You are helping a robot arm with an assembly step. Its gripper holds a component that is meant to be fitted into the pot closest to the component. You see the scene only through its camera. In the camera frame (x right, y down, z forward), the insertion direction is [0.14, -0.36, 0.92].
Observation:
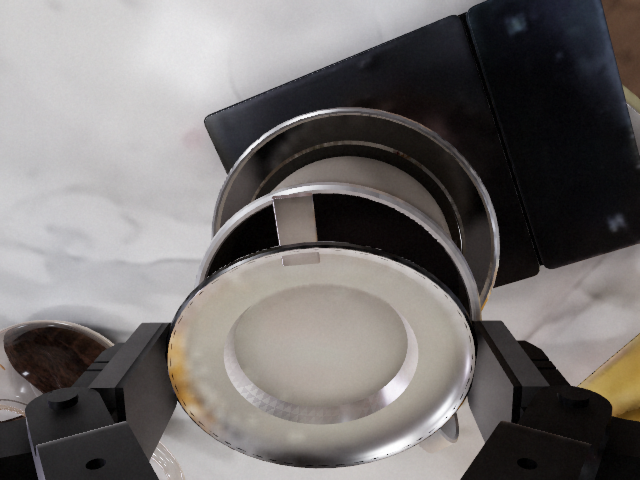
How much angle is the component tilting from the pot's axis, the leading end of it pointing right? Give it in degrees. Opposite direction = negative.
-10
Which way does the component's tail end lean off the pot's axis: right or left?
right
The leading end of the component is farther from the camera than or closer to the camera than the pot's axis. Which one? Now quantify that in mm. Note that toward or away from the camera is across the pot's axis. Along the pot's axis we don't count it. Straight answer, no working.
1.2 mm farther
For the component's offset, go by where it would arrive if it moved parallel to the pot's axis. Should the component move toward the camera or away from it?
toward
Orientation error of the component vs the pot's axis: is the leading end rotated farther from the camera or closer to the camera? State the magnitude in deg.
11 degrees closer
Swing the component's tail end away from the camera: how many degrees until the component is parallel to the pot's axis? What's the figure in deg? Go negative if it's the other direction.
-11
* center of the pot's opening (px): [332, 324]
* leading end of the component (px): [320, 343]
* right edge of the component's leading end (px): [408, 356]
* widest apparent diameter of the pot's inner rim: 274 px
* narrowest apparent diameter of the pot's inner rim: 238 px
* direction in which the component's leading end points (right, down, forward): [0.01, -0.56, 0.83]
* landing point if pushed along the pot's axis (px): [325, 326]
